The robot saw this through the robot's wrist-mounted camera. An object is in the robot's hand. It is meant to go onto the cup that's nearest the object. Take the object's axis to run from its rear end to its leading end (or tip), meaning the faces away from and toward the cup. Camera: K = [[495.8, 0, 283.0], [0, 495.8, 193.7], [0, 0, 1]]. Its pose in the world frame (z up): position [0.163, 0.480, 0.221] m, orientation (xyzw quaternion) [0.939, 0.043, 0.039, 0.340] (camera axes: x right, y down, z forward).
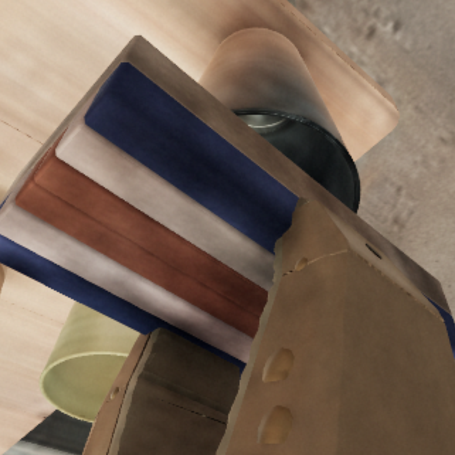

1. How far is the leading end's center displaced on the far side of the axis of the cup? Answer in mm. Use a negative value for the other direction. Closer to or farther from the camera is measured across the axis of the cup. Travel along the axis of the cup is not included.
-5.9
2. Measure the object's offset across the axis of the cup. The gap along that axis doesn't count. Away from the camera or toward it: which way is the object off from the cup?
toward
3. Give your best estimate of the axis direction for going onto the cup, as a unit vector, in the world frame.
[0.00, 0.00, -1.00]
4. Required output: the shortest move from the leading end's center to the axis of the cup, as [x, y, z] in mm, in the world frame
[1.9, -5.8, 0.0]
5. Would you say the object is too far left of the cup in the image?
Yes
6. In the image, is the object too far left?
Yes
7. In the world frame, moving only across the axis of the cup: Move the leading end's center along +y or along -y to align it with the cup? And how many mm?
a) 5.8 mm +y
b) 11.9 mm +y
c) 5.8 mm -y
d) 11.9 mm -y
c
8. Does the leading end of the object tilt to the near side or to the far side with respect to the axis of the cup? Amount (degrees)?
Far side, 1 degree
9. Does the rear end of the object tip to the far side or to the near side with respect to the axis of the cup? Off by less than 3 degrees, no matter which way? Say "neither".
neither
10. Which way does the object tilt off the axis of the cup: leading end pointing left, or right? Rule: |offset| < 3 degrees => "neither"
neither
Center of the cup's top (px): [256, 203]
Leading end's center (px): [252, 232]
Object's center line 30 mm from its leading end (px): [250, 309]
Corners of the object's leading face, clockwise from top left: [138, 30], [440, 280], [318, 350], [17, 174]
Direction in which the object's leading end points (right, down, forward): [-0.03, -0.62, 0.78]
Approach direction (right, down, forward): [-0.04, -0.64, 0.77]
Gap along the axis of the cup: 21.0 mm
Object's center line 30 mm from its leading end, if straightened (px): [251, 310]
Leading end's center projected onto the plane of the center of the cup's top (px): [252, 190]
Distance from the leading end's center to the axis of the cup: 6.1 mm
